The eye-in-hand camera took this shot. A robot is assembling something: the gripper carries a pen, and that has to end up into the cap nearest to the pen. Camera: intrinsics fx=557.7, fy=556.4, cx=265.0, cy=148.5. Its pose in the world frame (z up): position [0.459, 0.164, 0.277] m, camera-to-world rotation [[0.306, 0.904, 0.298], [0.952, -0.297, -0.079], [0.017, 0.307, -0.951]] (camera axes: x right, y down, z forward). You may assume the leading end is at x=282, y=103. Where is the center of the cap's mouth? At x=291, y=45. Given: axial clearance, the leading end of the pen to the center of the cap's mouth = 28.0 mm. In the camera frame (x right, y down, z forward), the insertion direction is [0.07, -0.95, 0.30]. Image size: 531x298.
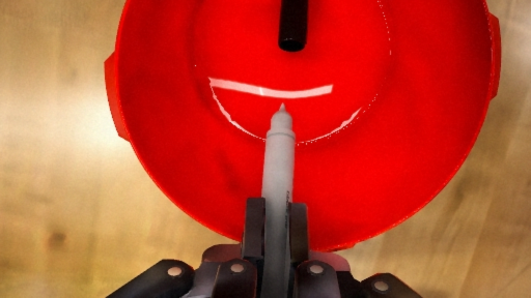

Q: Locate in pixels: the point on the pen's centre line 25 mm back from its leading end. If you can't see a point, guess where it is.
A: x=279, y=157

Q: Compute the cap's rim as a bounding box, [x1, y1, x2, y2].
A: [279, 40, 303, 51]

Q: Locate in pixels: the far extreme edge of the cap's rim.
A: x=291, y=51

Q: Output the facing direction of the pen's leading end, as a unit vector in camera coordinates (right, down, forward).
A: [0.07, -0.88, 0.47]

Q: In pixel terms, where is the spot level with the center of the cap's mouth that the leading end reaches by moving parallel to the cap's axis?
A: x=287, y=42

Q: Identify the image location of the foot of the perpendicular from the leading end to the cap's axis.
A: x=287, y=106

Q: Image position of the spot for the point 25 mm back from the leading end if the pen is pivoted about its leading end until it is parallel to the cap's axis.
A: x=278, y=161

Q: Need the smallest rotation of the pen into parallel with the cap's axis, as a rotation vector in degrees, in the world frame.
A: [4, 10, 1]

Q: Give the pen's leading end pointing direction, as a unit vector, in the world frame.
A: [-0.63, 0.29, -0.72]

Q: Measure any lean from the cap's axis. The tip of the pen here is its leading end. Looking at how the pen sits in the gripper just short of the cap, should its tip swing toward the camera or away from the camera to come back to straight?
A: Its tip should swing 11° toward the camera.

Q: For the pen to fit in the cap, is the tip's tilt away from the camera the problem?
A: Yes

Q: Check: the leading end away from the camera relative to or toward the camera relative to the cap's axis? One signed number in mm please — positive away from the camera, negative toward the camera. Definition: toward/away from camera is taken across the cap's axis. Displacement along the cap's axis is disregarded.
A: -2.6

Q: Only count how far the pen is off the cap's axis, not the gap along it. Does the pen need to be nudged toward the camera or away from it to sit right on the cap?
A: Away from it
